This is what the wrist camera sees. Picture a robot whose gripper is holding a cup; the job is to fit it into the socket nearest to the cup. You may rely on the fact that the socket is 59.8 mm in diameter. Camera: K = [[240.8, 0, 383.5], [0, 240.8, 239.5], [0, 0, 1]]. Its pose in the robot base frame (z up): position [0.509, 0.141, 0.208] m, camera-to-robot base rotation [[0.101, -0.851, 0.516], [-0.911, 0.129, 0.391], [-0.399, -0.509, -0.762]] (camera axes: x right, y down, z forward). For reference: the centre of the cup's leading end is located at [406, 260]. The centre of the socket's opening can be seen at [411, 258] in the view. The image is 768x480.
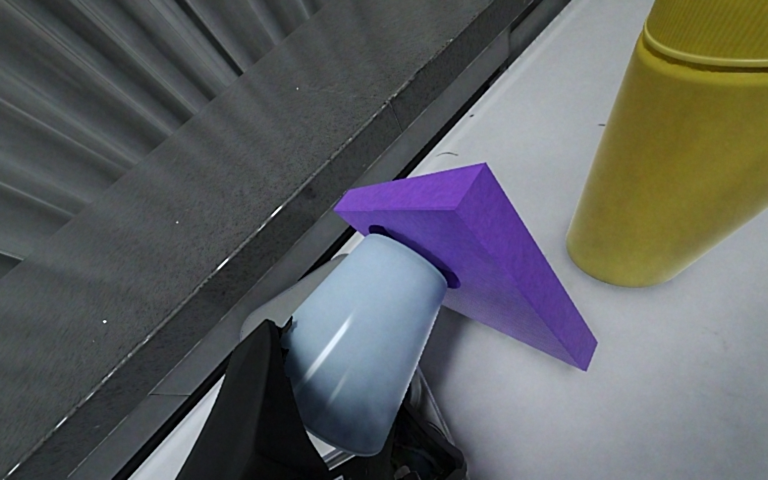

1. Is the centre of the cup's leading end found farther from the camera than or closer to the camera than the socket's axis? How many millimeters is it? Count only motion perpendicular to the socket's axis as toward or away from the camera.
Hard to tell from this view: somewhere between 1.0 mm closer and 10.0 mm farther. I'd look again from closer, or from another side.

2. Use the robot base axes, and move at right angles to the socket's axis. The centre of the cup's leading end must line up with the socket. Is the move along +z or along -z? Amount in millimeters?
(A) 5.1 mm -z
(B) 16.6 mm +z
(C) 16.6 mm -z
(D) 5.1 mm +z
D

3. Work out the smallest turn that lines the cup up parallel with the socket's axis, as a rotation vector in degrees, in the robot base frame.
[0, -1, -1]

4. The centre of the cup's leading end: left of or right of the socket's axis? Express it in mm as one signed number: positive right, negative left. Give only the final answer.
-1.5

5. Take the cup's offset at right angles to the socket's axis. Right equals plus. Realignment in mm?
1.5 mm

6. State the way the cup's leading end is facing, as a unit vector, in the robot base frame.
[0.86, -0.51, -0.01]
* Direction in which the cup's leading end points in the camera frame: [0.56, -0.79, 0.25]
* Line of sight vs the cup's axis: 77°
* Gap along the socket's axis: 1.4 mm
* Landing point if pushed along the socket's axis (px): [407, 258]
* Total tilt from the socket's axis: 1°
